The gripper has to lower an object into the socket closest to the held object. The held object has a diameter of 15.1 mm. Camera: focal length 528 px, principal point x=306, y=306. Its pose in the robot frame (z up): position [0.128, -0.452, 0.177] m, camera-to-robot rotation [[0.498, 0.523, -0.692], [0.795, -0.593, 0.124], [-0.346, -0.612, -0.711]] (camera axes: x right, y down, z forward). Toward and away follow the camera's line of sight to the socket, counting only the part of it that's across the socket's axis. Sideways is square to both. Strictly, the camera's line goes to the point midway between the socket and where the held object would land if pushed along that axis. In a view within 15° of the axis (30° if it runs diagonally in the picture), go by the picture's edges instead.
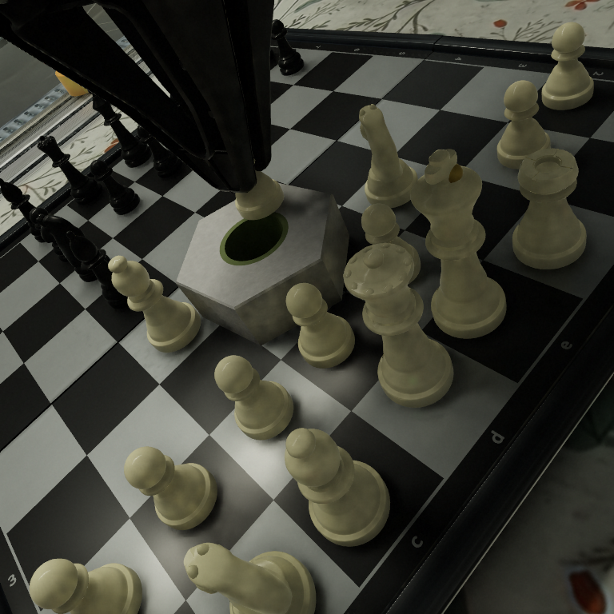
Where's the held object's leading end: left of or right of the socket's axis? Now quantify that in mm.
7.3 mm right

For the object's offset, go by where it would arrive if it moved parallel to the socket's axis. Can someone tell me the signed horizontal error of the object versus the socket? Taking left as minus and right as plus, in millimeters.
+7.3 mm

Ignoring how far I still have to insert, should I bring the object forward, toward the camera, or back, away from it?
I should bring it forward.

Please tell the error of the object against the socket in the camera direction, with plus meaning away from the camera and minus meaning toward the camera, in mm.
+13.1 mm

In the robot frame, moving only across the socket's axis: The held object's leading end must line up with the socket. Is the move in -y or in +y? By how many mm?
9.5 mm -y

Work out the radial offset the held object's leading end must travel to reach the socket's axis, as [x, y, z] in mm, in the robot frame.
[11.6, -9.5, 0.0]

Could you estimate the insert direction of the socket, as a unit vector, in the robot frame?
[0.00, 0.00, -1.00]
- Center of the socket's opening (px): x=253, y=237
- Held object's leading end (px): x=261, y=203
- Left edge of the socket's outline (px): x=225, y=253
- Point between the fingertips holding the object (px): x=243, y=172
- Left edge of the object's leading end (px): x=240, y=215
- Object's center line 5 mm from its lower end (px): x=255, y=191
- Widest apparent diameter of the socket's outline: 64 px
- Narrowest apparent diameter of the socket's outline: 38 px
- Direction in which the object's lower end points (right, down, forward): [0.34, 0.62, 0.71]

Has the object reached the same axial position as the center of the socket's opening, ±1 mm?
Yes
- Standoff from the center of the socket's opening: 0.0 mm
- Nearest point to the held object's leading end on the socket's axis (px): x=253, y=237
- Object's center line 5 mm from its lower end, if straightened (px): x=255, y=191
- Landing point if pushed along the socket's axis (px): x=262, y=203
